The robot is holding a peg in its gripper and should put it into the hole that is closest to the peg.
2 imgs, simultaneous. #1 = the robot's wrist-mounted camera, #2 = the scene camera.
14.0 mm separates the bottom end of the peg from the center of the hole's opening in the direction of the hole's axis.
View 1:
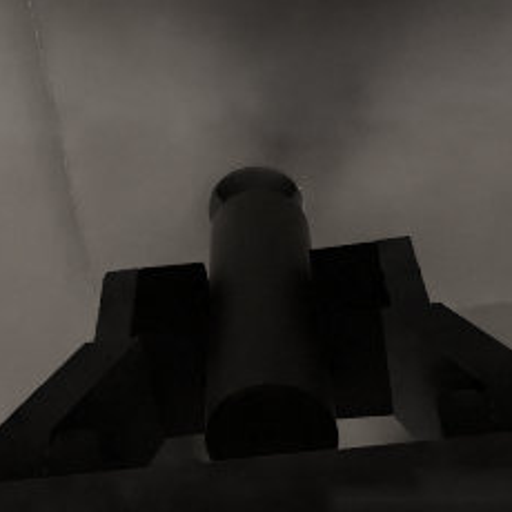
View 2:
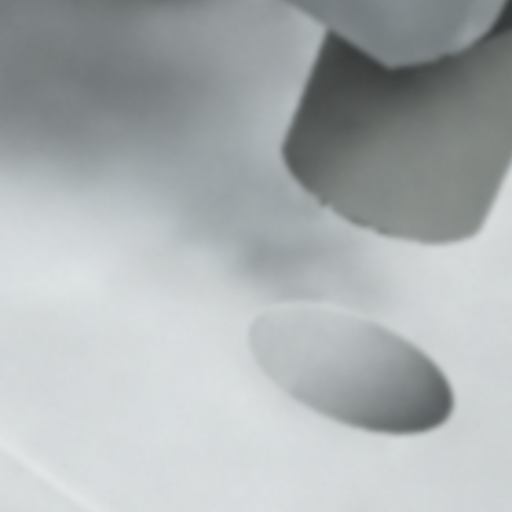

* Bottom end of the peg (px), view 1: [259, 232]
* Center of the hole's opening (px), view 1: [256, 209]
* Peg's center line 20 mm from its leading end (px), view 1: [263, 303]
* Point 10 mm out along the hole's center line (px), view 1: [258, 239]
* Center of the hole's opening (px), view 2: [351, 364]
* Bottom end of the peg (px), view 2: [381, 187]
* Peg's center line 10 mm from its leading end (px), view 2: [431, 70]
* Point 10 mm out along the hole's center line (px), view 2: [397, 257]
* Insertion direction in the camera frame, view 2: [-0.31, 0.81, 0.50]
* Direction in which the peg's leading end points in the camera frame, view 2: [-0.32, 0.81, 0.50]
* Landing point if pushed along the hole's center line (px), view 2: [318, 338]
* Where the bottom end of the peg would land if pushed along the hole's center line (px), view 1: [257, 191]

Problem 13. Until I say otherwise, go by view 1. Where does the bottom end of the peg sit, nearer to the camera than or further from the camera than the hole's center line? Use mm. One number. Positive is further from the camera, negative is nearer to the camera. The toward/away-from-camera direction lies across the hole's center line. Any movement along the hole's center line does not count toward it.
-4

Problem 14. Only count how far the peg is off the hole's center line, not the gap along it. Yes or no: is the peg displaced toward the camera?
Yes

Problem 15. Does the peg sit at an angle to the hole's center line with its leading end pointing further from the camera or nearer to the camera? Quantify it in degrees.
0°
